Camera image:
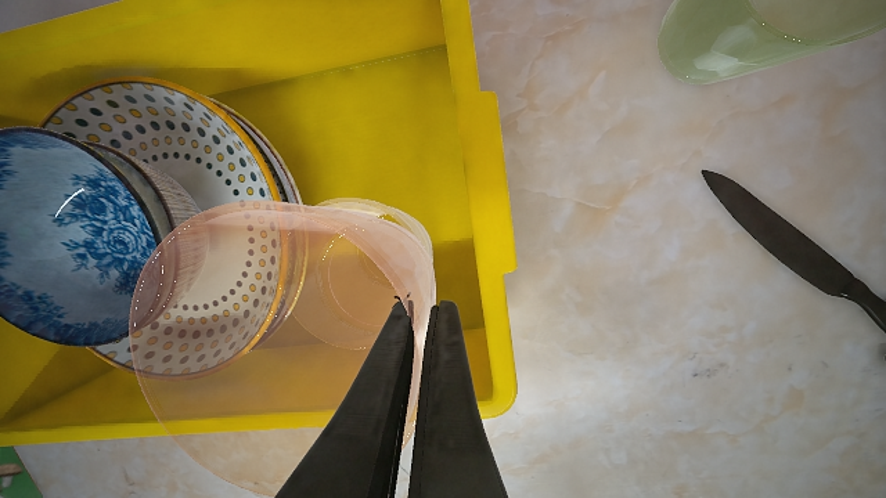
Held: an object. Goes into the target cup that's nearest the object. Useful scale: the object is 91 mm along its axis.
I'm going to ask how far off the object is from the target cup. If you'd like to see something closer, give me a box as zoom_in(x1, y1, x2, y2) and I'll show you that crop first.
zoom_in(160, 90, 540, 470)
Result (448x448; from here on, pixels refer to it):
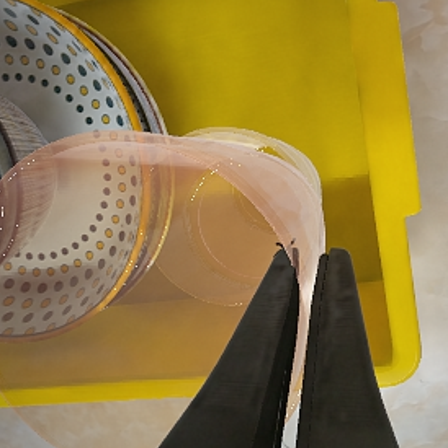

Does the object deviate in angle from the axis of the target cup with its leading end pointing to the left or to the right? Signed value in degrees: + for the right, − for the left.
0

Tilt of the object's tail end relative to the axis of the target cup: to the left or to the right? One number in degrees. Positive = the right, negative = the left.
0

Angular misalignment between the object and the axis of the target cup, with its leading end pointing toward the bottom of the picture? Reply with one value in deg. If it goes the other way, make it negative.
-1

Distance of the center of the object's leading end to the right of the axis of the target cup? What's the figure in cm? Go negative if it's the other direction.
+1.56
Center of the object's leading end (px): (255, 221)
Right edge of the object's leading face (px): (324, 223)
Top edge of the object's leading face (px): (253, 152)
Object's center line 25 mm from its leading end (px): (235, 237)
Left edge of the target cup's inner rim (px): (142, 217)
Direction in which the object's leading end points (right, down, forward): [0.12, -0.16, 0.98]
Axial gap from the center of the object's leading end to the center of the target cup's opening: 0.28 cm
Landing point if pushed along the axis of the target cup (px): (257, 220)
